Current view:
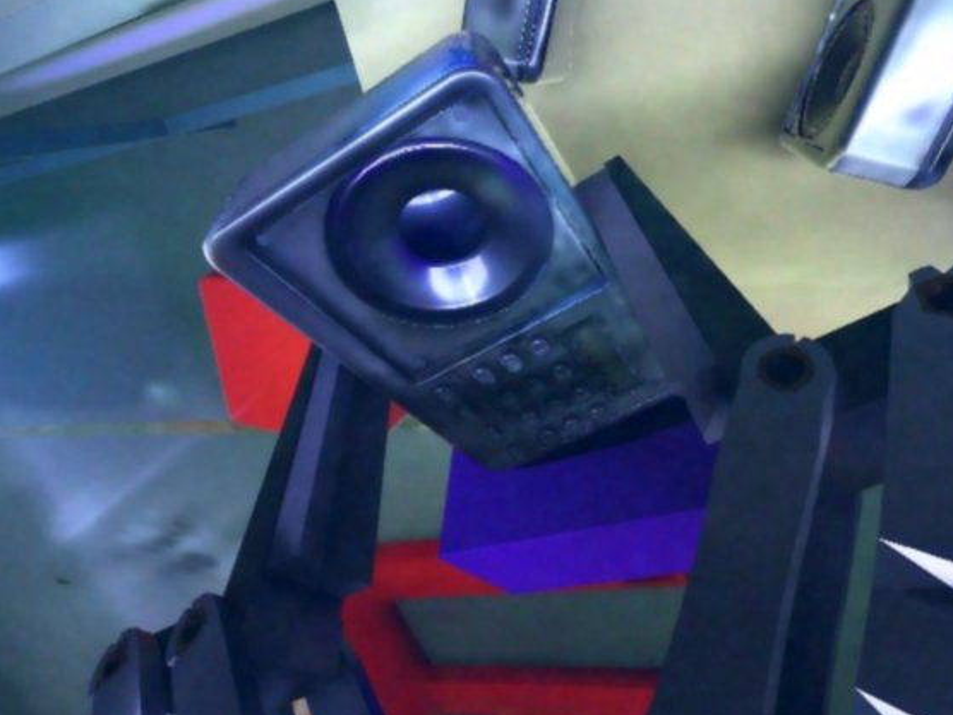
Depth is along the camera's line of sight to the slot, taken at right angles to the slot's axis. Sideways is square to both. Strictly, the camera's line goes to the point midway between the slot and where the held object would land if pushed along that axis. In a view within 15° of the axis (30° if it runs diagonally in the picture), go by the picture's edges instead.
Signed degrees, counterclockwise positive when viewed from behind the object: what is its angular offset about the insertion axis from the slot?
+11

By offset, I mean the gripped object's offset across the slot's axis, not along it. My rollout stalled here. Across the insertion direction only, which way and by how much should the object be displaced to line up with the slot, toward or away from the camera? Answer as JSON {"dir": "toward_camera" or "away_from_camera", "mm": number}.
{"dir": "away_from_camera", "mm": 8.4}

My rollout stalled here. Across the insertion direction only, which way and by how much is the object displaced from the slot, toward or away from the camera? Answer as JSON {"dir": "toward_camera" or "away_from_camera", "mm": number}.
{"dir": "toward_camera", "mm": 8.4}

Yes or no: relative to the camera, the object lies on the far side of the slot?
No
